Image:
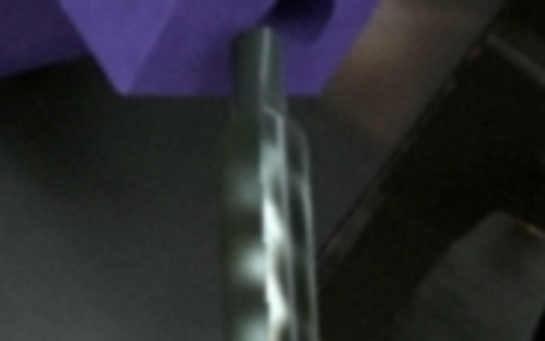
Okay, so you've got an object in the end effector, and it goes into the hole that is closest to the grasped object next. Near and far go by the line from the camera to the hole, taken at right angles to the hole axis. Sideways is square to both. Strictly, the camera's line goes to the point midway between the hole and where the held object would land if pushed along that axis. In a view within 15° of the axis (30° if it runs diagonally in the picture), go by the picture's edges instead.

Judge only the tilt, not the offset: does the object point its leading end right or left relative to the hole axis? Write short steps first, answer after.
Leading end at (255,44)
30 mm back along its center line: (266,278)
If it were straight, that would be at (392,238)
The difference has a component of 124.6 px left
At about 9.62 px/mm, that's 124.6 / 9.62 = 13.0 mm
Its back end leans asin(13.0 / 30) = 26° that way, so its leading end points right
Final answer: right
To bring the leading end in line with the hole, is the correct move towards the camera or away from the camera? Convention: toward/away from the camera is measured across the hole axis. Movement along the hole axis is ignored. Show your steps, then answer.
Leading end at (255,44), hole at (290,26)
Gap along the axis ≈ 3.0 mm
Pushed straight in, it lands at (242,25)
Its miss has a component of 31.9 px towards the camera
Scale that way ≈ 4.93 px/mm
Offset = 31.9 / 4.93 = 6.5 mm
Final answer: away
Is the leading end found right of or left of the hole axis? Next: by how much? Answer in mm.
4.2 mm left
